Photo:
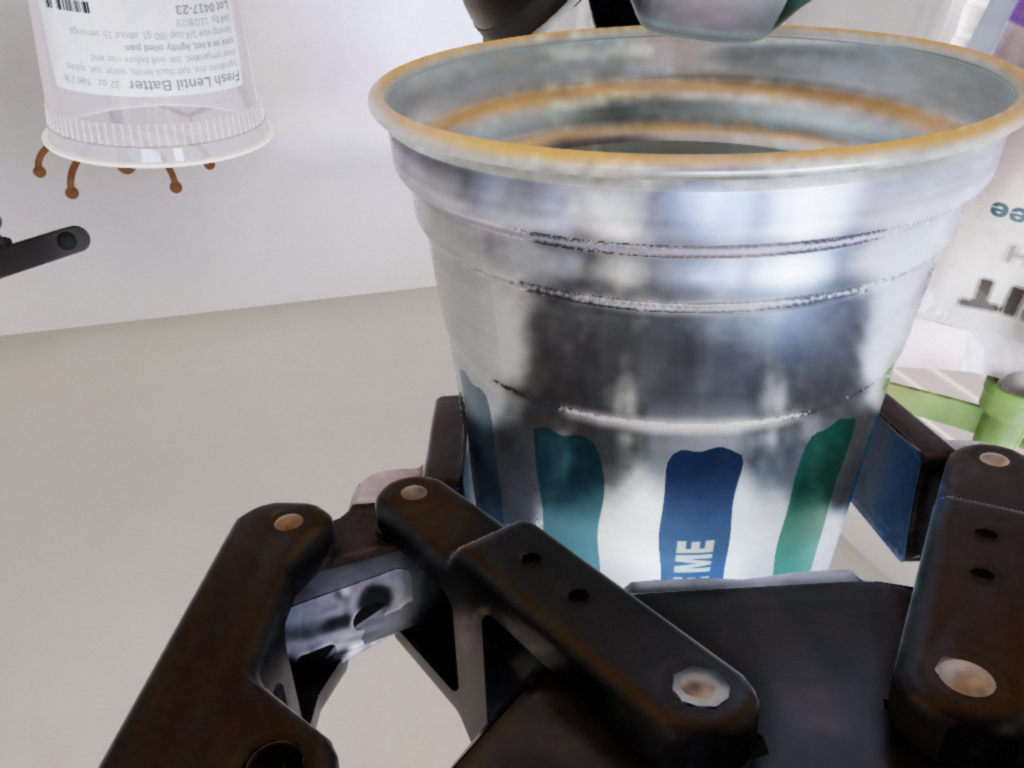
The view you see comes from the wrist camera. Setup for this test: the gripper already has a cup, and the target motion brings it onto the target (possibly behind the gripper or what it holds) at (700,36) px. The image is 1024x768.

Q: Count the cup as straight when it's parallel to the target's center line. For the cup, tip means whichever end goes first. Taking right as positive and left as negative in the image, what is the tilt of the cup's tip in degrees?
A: -6°

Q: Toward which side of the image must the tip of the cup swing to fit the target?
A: Right

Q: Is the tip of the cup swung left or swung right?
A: It's swung left.

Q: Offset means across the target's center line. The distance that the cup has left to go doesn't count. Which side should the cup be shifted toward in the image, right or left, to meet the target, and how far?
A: Right, 2 mm

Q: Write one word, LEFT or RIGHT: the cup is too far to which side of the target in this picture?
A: LEFT

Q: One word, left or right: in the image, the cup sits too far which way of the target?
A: left

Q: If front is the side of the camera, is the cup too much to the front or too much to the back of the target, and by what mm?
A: Too much to the back, 6 mm.

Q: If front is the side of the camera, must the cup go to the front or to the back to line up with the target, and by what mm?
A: To the front, 6 mm.

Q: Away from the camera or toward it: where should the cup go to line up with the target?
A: Toward it
